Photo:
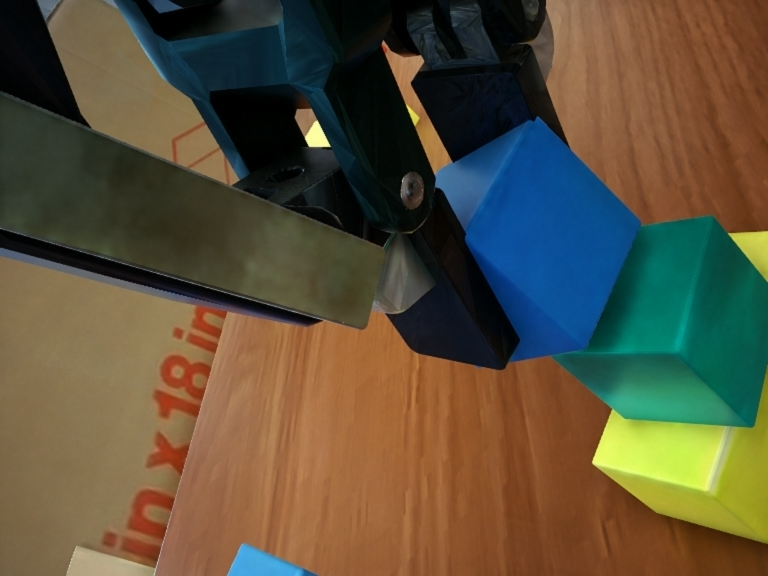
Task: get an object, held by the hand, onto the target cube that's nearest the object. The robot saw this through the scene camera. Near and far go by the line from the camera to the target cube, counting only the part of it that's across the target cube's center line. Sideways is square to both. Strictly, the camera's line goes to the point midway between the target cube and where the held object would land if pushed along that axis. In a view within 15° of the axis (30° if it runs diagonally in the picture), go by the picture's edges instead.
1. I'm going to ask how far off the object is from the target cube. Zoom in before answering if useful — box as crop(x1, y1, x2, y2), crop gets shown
crop(380, 130, 760, 510)
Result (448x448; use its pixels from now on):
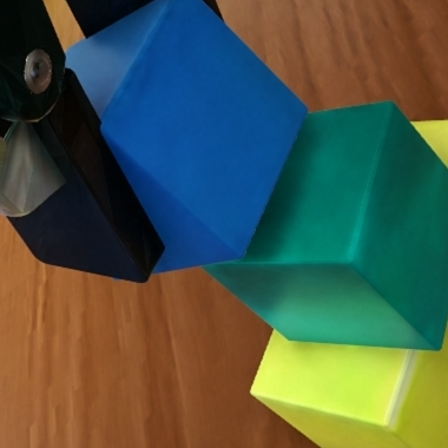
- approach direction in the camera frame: [0.69, 0.53, 0.50]
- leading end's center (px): [209, 199]
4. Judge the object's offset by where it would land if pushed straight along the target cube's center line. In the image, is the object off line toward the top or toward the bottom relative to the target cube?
Toward the bottom
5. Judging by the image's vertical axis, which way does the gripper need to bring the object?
Up
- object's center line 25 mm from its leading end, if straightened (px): [110, 109]
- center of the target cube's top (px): [289, 183]
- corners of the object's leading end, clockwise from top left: [181, 152], [311, 108], [244, 260], [115, 282]
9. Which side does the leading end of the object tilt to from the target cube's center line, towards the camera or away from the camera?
towards
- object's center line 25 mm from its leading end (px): [98, 97]
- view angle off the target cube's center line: 47°
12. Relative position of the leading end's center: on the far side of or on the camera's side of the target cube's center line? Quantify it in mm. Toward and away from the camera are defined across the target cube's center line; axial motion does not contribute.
far side, 0.3 mm
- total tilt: 14°
